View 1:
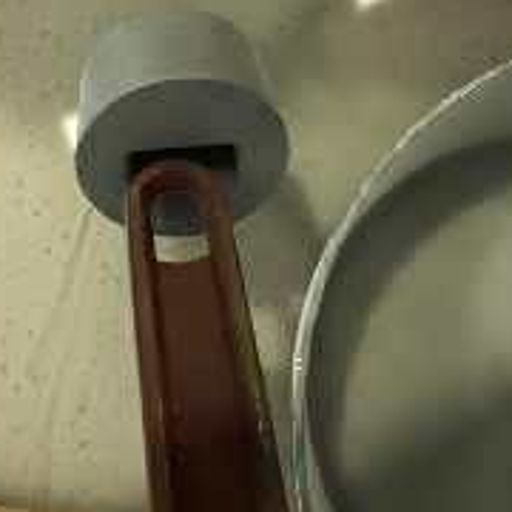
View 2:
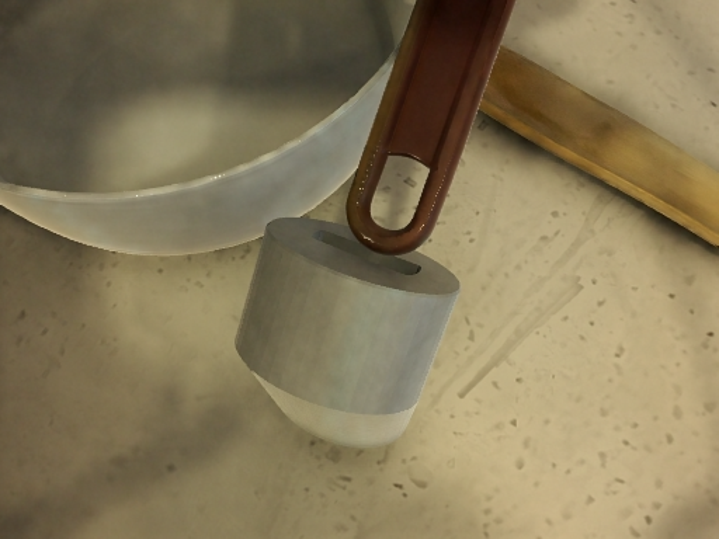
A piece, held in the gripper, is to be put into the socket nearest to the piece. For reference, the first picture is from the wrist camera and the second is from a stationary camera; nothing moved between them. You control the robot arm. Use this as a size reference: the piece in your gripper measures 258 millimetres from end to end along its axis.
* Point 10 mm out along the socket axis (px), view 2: (378, 211)
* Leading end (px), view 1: (169, 164)
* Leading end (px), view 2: (376, 253)
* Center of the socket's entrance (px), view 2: (365, 252)
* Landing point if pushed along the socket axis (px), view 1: (169, 159)
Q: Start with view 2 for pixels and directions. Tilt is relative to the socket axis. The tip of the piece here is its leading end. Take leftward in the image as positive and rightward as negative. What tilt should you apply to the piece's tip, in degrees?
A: -2°
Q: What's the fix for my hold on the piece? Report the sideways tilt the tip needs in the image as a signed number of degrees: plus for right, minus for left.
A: 2°
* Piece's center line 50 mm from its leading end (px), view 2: (454, 39)
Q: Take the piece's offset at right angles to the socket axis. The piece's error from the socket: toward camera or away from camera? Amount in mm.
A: Toward camera, 3.2 mm.
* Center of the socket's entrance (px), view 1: (183, 167)
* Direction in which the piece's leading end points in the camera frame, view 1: [-0.12, -0.83, 0.55]
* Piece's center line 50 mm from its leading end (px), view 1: (202, 416)
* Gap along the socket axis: 1.4 mm
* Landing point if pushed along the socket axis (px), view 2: (374, 258)
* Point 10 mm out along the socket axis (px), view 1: (188, 200)
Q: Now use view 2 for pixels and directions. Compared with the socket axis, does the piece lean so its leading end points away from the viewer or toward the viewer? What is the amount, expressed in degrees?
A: Toward, 14°
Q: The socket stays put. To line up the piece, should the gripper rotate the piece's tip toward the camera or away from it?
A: Rotate the tip 14° away from the camera.
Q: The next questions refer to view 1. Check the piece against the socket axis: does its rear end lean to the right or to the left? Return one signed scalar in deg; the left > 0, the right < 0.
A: -1
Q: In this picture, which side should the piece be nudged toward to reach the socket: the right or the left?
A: It should be nudged toward the right.
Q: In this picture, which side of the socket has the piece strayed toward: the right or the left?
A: It has strayed toward the left.
